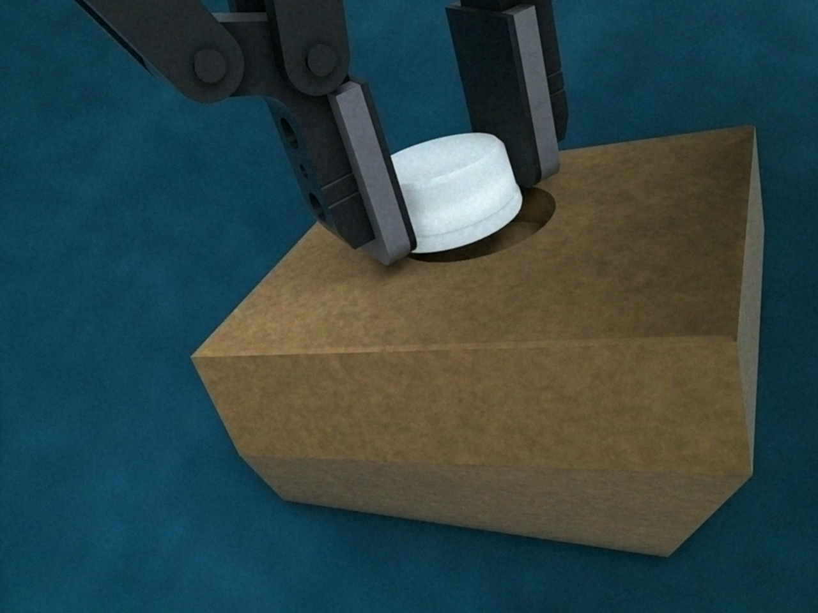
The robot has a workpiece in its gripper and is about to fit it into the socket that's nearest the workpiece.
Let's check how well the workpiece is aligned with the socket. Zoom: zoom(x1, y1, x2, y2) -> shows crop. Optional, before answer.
zoom(270, 50, 600, 380)
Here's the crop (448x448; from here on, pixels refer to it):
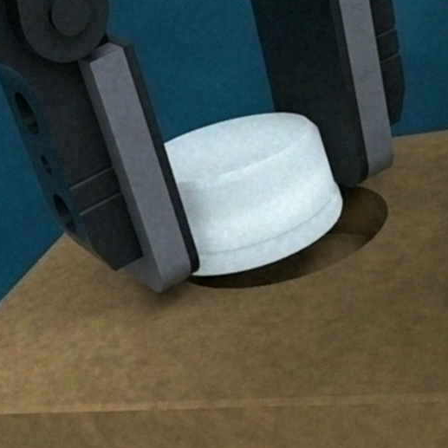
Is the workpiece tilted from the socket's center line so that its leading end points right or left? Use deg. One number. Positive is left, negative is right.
-1
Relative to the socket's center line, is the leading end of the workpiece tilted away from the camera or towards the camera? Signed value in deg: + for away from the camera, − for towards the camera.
0
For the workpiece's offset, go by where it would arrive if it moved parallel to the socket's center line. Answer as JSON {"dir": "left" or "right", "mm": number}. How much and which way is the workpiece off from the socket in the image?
{"dir": "left", "mm": 4.3}
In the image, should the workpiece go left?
No
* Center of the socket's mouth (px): [278, 232]
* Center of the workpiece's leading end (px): [250, 231]
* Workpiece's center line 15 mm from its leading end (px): [224, 146]
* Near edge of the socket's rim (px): [293, 279]
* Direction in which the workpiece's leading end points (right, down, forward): [0.30, 0.83, 0.47]
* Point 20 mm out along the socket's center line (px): [247, 118]
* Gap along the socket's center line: 1.5 mm
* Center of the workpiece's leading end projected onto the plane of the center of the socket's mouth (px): [252, 239]
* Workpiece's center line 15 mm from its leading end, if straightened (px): [225, 146]
